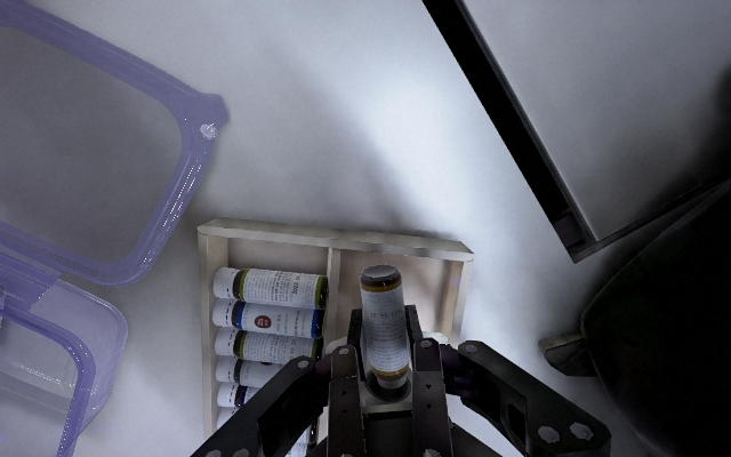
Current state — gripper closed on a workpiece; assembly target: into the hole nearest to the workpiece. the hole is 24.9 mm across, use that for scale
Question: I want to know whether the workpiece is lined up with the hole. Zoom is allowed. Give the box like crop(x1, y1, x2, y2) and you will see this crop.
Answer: crop(290, 250, 480, 440)
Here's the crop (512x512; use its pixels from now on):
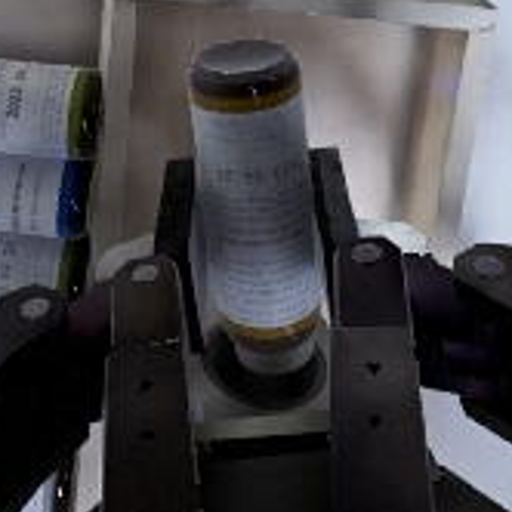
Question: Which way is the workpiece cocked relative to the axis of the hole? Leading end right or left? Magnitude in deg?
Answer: 13° right
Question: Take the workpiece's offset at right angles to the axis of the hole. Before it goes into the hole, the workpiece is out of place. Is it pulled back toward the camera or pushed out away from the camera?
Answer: Pushed out
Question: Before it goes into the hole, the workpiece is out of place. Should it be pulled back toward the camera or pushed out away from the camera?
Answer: Pulled back
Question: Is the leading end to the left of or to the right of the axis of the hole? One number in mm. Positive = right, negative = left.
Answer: 1.9
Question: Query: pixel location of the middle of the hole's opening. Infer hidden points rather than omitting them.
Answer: (263, 358)
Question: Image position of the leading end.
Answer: (274, 345)
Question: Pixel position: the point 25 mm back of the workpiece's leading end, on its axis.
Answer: (263, 249)
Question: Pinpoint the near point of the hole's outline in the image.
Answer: (257, 400)
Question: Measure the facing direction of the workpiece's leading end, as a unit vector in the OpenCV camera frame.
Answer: [0.12, 0.97, 0.23]
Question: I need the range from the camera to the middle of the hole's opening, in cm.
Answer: 21.4 cm
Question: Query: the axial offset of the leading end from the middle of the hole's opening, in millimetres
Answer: 2.1
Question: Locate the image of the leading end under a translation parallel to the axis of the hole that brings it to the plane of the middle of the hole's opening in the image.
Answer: (273, 353)
